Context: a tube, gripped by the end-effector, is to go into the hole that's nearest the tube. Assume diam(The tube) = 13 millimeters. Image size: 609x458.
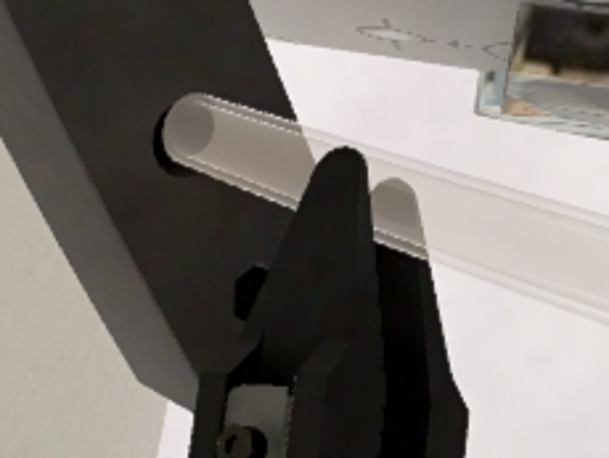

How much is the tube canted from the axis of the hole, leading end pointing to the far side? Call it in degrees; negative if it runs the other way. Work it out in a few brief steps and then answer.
If it were straight, the tube would be seen about 34° from end-on
It's seen about 40° from end-on
Its rear end leans 40 - 34 = 6° to the far side, so its leading end points to the near side
=> -6
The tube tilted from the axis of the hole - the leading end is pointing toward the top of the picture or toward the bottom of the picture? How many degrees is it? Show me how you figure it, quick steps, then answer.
Leading end at x=192, y=129
50 mm back along its center line: x=411, y=205
If it were straight, that would be at x=399, y=158
The difference has a component of 45.1 px toward the bottom of the picture
At about 7.26 px/mm, that's 45.1 / 7.26 = 6.2 mm
Its rear end leans asin(6.2 / 50) = 7° that way, so its leading end points toward the top of the picture
=> up, 7°
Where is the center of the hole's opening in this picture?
x=185, y=140
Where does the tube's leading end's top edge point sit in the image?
x=200, y=93
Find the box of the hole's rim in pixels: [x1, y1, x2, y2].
[152, 101, 217, 178]
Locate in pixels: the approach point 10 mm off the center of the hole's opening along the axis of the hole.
x=217, y=145
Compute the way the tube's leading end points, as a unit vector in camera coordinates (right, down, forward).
[-0.68, -0.16, 0.72]
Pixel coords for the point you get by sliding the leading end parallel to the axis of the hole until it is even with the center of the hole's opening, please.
x=186, y=128
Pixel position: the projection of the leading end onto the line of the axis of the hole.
x=191, y=141
